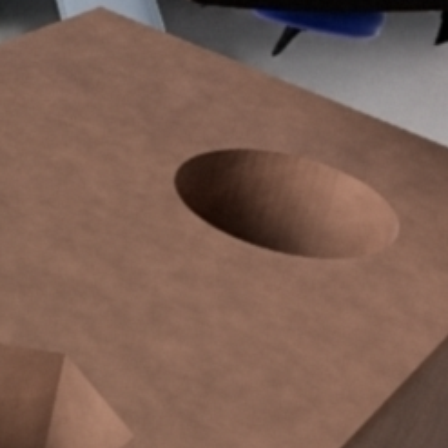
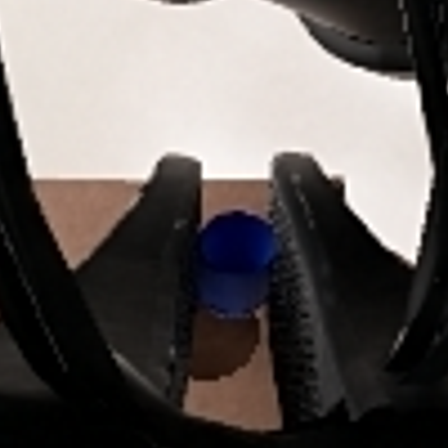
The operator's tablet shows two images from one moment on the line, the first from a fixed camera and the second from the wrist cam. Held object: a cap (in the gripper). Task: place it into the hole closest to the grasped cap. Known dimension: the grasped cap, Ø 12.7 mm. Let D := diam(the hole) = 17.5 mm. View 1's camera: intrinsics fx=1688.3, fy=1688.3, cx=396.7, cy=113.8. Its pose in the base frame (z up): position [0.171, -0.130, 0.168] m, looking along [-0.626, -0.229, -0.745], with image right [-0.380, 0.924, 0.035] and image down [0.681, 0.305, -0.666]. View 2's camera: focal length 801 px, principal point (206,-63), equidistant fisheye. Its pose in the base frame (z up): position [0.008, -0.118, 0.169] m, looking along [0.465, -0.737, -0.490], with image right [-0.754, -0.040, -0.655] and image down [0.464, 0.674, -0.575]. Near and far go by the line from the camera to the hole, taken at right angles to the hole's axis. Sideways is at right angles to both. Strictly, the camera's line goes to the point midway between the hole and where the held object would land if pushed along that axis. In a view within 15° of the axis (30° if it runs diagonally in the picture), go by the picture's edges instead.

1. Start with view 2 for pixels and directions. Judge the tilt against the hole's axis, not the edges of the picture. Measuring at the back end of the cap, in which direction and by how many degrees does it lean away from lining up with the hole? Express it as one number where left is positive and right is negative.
-15°
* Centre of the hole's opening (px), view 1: (287,201)
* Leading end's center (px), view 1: (312,26)
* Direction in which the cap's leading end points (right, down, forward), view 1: [-0.21, 0.97, 0.12]
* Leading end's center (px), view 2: (233,291)
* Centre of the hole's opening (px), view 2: (209,333)
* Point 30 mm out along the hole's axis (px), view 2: (165,272)
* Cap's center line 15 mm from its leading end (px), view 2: (237,247)
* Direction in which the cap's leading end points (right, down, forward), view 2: [-0.02, 0.78, 0.62]
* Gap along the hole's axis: 11.7 mm
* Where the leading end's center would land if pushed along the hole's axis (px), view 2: (245,313)
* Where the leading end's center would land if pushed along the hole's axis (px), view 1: (278,160)
